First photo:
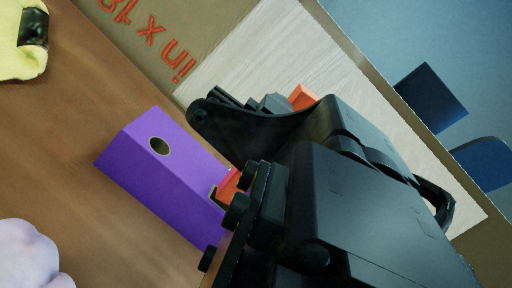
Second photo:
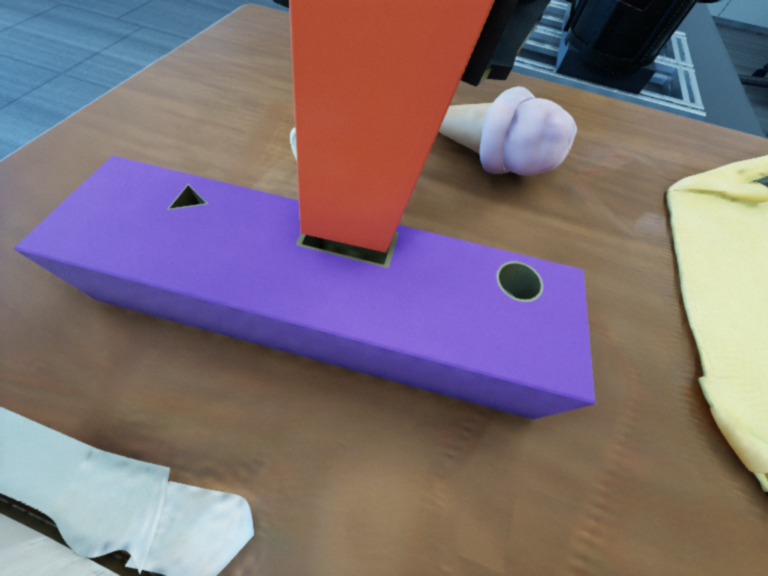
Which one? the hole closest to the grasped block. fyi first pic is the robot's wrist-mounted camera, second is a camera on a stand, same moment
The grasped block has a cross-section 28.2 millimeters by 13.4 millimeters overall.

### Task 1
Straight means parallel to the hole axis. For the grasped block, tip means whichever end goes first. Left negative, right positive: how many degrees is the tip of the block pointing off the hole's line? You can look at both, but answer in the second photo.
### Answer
-7.6°
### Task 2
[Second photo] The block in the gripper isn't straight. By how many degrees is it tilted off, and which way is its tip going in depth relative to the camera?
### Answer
5.2°, tip away from the camera
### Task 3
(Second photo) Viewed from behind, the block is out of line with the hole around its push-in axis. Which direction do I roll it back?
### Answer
Clockwise
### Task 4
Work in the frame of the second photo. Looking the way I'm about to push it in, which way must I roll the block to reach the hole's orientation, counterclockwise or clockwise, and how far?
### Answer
Clockwise, 7.5°.
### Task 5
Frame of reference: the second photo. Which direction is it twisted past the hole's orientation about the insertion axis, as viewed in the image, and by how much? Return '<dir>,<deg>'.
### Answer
counterclockwise,7.5
